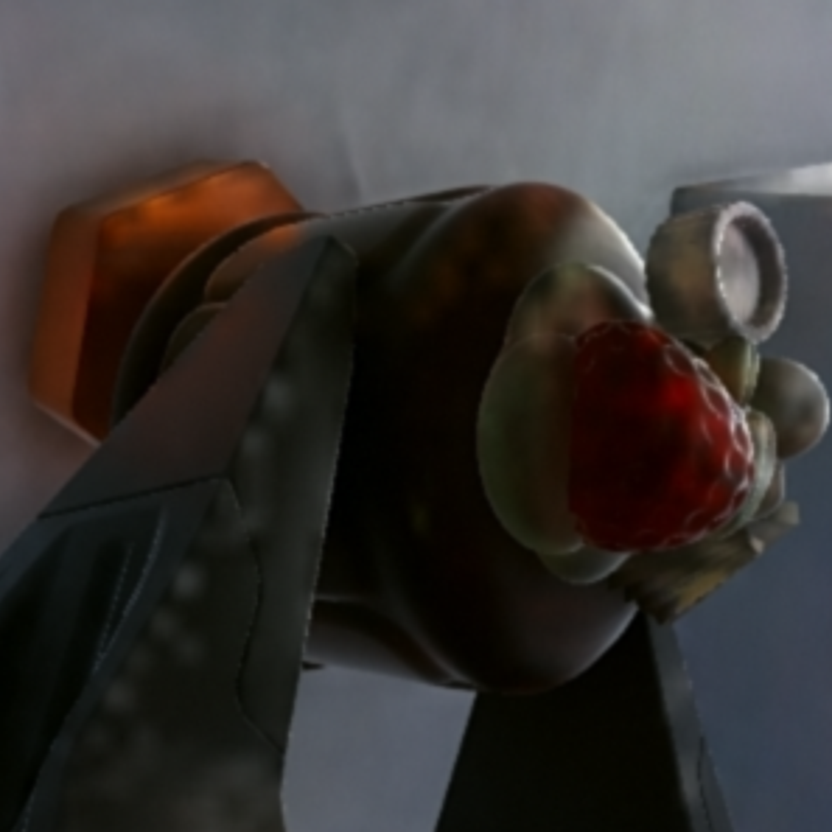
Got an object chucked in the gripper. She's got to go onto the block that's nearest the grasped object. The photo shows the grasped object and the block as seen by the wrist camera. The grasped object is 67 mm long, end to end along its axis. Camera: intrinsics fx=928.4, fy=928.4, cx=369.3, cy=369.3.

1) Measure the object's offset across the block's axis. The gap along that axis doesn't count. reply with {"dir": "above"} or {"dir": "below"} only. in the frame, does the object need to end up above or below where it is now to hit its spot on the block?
{"dir": "above"}

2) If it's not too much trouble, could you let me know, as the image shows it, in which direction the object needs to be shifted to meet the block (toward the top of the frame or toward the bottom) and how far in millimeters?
Toward the top of the frame, 9.4 mm

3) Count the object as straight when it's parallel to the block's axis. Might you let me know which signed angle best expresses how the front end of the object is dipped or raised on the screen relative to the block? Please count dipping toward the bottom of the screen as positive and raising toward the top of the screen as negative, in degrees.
+14°

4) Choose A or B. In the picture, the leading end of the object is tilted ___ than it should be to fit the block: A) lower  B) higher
A

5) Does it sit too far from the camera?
Yes.

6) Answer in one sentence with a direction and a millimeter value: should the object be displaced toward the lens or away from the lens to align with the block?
It should be displaced 8.6 mm toward the lens.

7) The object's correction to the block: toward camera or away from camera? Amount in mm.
Toward camera, 8.6 mm.
